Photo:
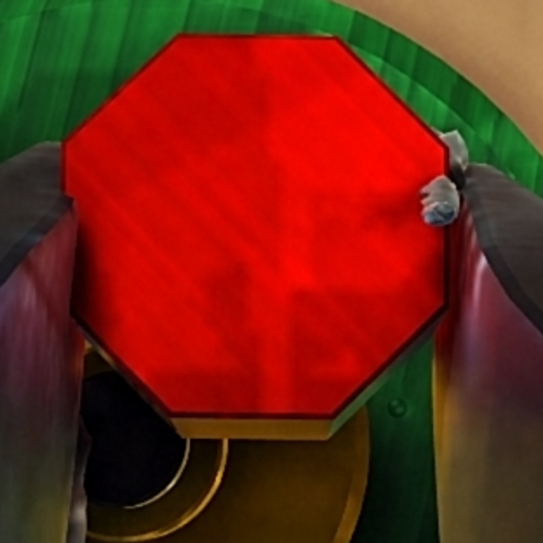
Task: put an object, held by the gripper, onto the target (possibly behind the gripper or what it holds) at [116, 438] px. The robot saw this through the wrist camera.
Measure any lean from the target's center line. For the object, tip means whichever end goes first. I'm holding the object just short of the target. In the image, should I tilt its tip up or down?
Up
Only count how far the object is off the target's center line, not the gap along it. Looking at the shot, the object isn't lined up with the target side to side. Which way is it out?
Right
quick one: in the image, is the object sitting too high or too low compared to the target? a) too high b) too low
a
